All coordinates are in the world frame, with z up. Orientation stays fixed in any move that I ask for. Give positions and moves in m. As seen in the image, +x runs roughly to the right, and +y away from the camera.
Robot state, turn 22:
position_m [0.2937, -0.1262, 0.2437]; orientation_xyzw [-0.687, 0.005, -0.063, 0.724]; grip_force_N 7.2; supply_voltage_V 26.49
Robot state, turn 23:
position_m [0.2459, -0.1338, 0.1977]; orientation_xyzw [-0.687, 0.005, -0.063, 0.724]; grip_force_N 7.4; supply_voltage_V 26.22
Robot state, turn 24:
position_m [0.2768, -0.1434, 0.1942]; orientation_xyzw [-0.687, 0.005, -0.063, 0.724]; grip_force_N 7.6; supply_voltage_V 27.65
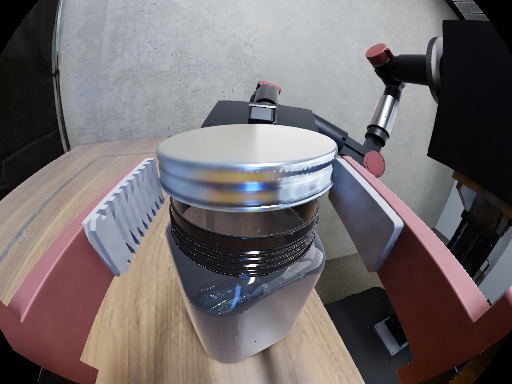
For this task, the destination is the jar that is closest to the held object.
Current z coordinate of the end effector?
0.1942 m
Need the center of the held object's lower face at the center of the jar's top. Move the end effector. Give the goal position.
[0.2766, -0.1432, 0.1824]
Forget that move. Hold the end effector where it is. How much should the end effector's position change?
[0.0000, 0.0000, 0.0000]
